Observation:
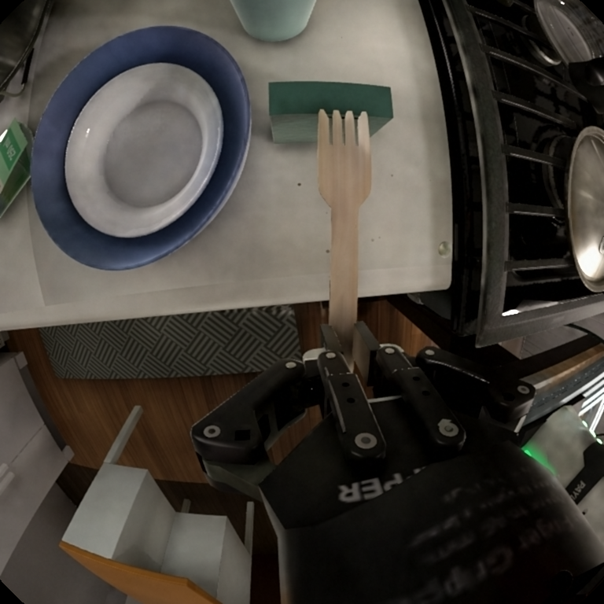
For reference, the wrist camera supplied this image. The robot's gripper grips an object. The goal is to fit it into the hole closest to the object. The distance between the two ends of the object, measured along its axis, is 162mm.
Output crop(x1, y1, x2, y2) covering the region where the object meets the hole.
crop(220, 40, 460, 280)
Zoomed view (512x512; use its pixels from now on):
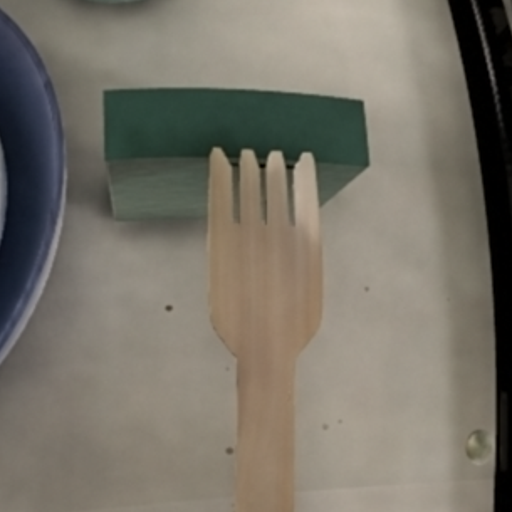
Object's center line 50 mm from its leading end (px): [266, 345]
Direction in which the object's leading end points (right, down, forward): [-0.02, -0.93, -0.37]
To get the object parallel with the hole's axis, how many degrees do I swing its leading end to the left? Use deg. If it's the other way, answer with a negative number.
+1
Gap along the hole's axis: 1.8 mm
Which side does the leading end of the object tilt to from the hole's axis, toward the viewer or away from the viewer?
Toward
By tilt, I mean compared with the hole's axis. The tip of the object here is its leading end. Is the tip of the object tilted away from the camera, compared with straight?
No
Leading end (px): [262, 150]
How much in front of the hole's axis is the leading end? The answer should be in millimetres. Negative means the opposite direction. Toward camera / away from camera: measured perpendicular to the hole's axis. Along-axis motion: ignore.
+17.1
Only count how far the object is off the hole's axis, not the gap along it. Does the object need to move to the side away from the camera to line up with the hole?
Yes
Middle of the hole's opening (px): [261, 166]
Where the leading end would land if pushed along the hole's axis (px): [261, 144]
